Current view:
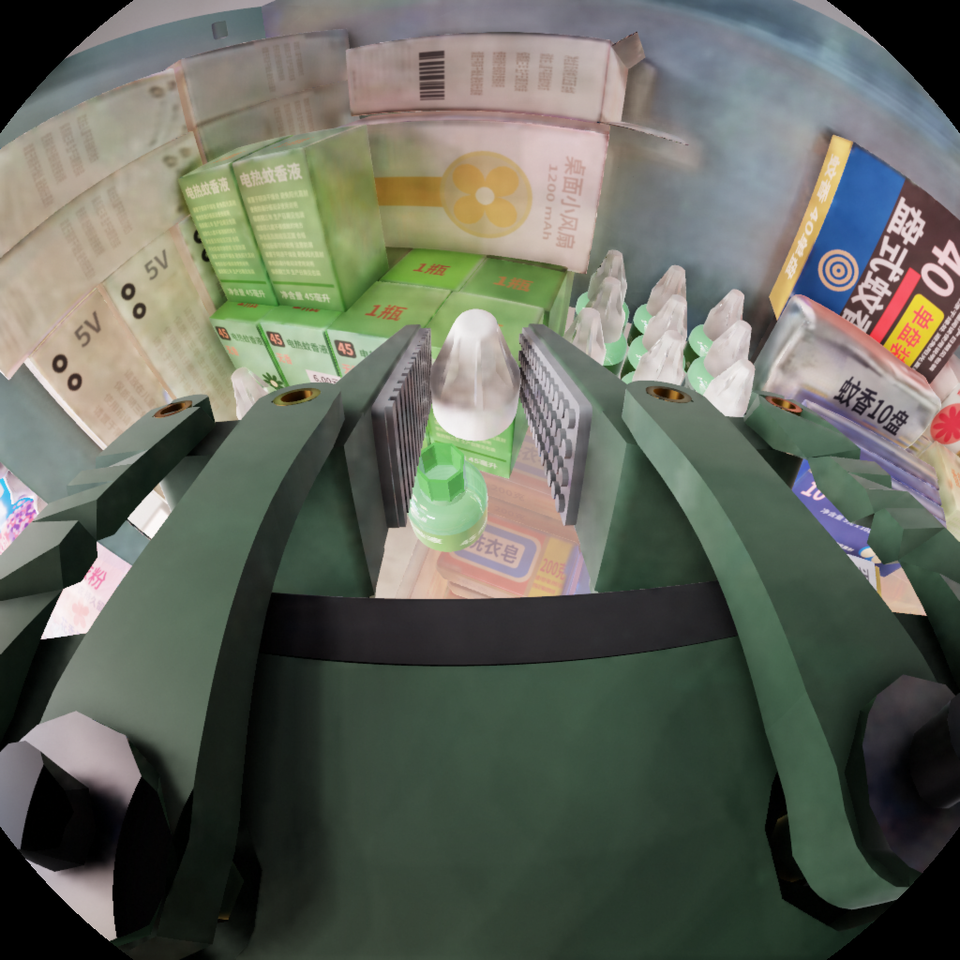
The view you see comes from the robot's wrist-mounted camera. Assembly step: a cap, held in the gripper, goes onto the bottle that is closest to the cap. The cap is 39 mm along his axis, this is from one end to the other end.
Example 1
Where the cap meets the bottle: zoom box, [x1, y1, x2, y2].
[270, 240, 610, 580]
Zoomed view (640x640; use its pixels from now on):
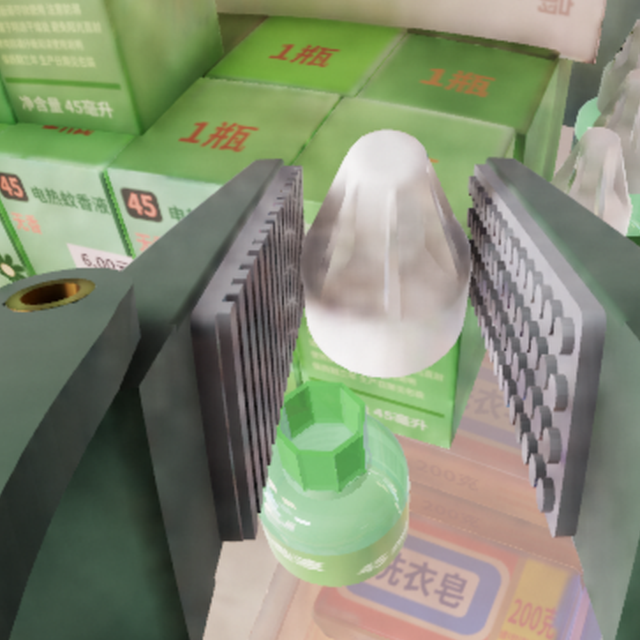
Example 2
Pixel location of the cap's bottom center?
[385, 305]
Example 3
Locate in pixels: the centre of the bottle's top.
[319, 417]
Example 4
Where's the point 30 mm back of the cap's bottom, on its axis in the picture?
[387, 197]
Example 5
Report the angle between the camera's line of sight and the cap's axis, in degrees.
30 degrees
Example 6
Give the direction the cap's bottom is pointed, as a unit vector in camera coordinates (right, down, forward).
[-0.02, 0.32, 0.95]
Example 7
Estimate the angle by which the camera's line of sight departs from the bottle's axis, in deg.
35 degrees
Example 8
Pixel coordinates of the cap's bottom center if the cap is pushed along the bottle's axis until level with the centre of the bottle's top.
[389, 446]
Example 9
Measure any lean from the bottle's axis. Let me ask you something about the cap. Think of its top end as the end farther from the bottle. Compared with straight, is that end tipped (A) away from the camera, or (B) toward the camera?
B
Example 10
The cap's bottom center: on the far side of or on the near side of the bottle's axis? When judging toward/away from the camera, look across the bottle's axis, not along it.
near side
